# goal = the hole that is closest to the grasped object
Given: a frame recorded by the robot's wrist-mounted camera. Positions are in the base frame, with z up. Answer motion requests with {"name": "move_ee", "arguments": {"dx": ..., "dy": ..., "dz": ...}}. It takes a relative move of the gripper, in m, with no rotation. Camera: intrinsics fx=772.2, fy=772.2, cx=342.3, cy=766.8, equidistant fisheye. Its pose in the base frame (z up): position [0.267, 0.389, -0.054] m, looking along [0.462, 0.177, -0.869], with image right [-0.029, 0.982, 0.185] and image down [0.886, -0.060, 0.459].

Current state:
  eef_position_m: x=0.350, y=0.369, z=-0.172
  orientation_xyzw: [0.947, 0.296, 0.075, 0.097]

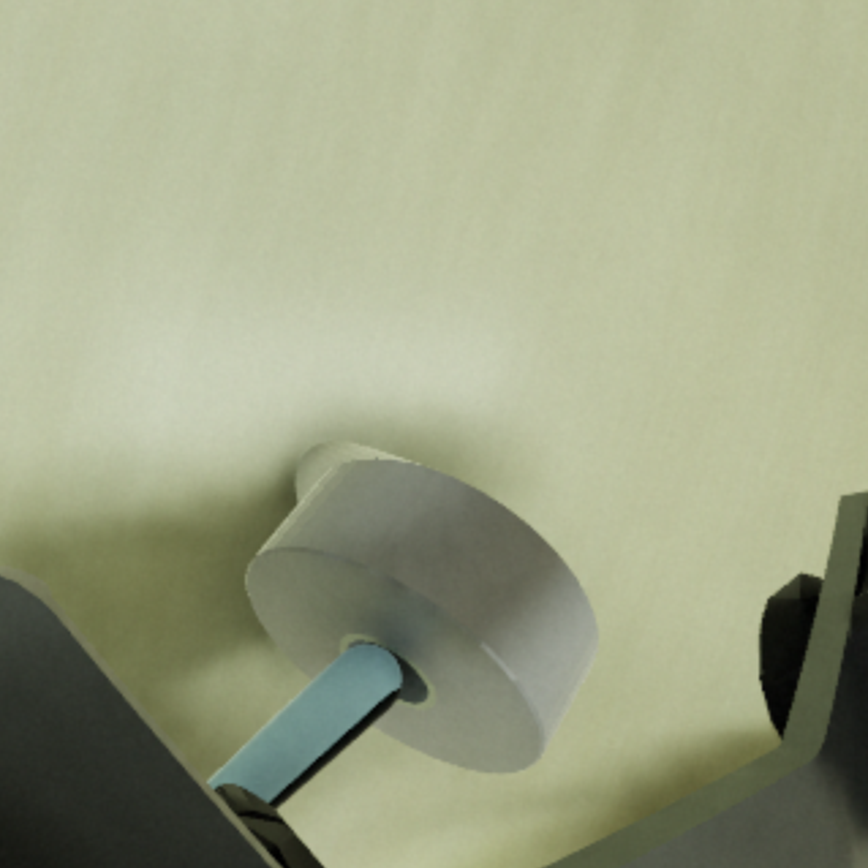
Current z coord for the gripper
-0.172 m
